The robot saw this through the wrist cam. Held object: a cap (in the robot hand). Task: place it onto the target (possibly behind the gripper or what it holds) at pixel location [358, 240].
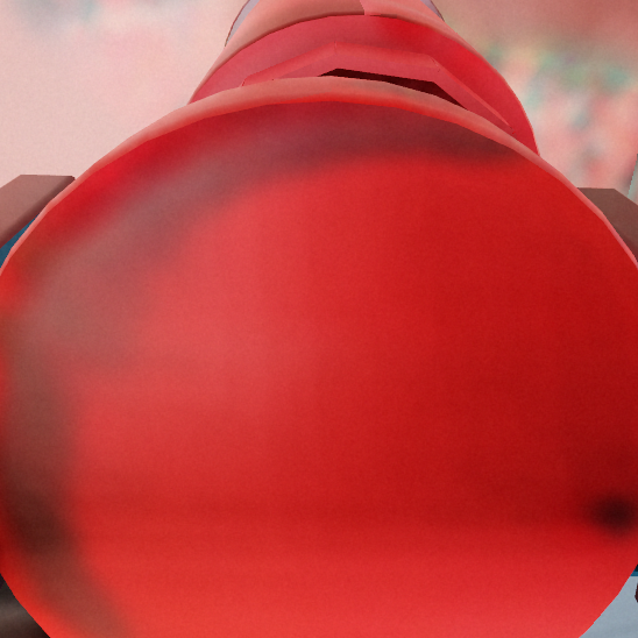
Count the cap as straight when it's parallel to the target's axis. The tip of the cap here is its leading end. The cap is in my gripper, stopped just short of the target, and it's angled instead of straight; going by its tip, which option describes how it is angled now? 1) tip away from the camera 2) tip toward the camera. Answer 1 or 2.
1

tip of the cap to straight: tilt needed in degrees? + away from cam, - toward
-8°

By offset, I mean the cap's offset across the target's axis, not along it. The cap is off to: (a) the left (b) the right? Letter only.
a

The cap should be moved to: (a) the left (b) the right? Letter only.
b
